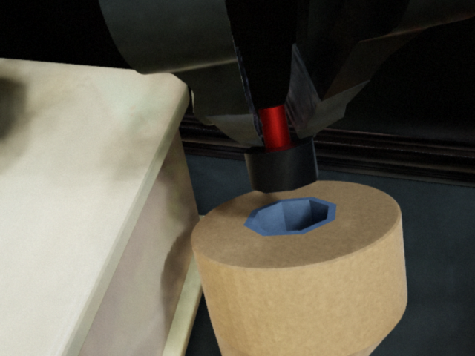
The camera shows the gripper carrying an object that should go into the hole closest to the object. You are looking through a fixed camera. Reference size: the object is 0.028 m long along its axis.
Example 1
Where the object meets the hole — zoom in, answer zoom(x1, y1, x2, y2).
zoom(190, 60, 390, 260)
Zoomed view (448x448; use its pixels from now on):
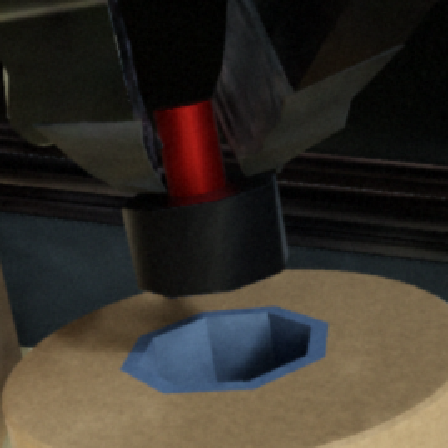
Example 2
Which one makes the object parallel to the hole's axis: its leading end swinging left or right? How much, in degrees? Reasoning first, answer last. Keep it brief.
Leading end at [214, 272]
20 mm back along its center line: [192, 155]
If it were straight, that would be at [194, 155]
The difference has a component of 2.3 px left
At about 6.27 px/mm, that's 2.3 / 6.27 = 0.4 mm
Its back end leans asin(0.4 / 20) = 1° that way, so its leading end points right
Answer: Left, 1 deg
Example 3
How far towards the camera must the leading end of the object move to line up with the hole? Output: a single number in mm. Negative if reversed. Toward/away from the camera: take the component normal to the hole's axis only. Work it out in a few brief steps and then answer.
Leading end at [214, 272], hole at [224, 345]
Gap along the axis ≈ 12.7 mm
Pushed straight in, it lands at [225, 341]
Its miss has a component of 3.8 px away from the camera
Scale that way ≈ 2.29 px/mm
Offset = 3.8 / 2.29 = 1.7 mm
Answer: 1.7
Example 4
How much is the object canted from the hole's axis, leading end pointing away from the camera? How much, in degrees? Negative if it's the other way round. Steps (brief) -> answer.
If it were straight, the object would be seen about 72° from end-on
It's seen about 74° from end-on
Its back end leans 74 - 72 = 2° away from the camera, so its leading end points towards the camera
Answer: -2
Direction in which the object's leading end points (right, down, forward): [0.21, 0.95, 0.23]
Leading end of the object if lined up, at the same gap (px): [213, 275]
